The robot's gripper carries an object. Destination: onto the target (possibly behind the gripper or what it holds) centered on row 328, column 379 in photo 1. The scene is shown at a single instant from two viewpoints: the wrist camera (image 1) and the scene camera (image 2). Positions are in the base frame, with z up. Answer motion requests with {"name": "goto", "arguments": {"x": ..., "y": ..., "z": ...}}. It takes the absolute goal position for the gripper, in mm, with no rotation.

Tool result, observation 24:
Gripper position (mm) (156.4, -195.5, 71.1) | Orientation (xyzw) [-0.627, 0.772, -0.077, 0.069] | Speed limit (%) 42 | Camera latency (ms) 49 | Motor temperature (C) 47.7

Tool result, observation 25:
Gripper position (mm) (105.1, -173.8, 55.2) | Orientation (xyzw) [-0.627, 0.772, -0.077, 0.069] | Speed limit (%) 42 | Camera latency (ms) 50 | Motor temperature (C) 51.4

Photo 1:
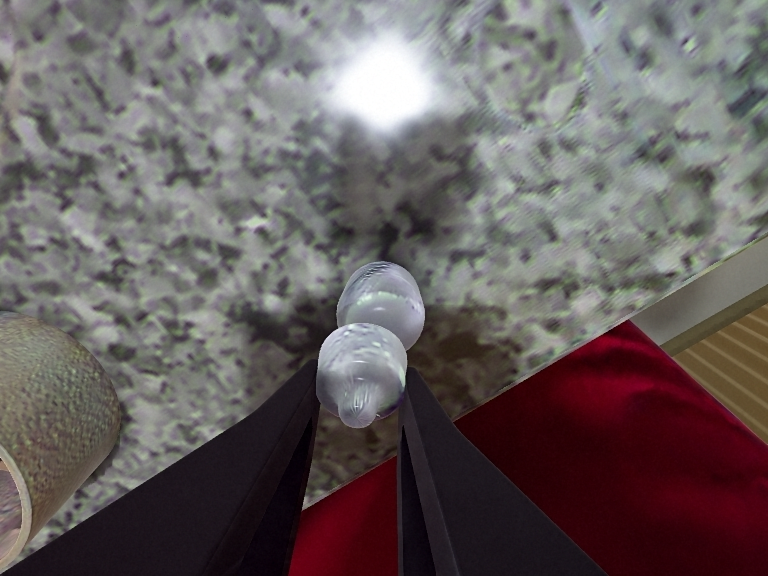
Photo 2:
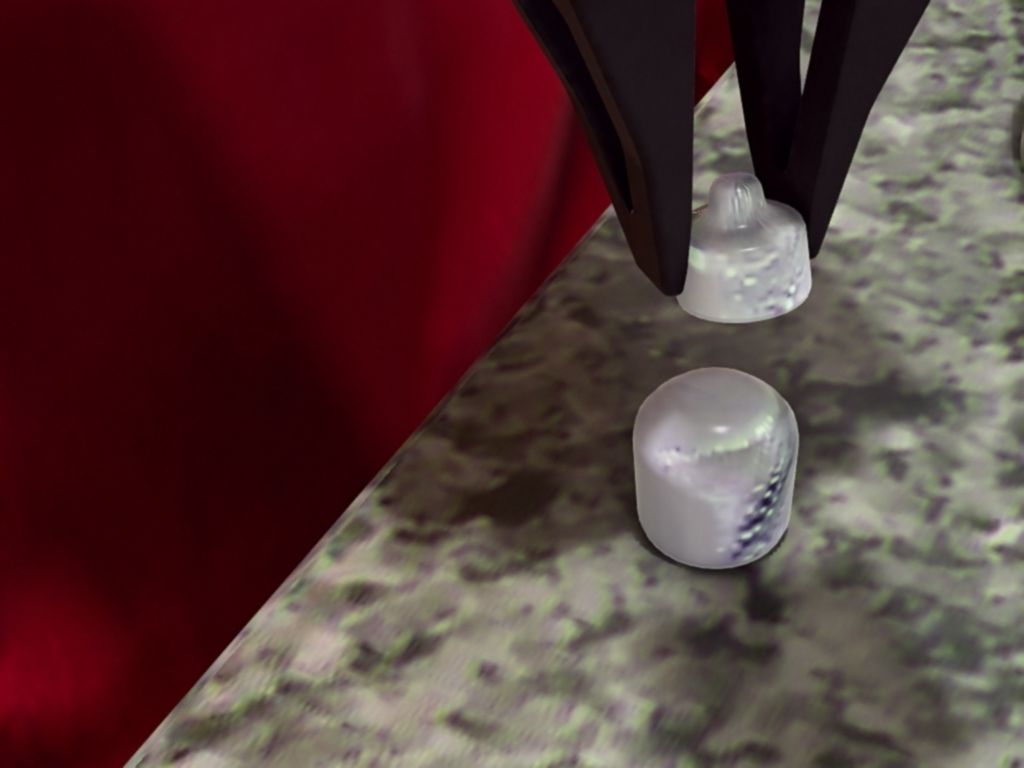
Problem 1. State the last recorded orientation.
[-0.627, 0.772, -0.077, 0.069]
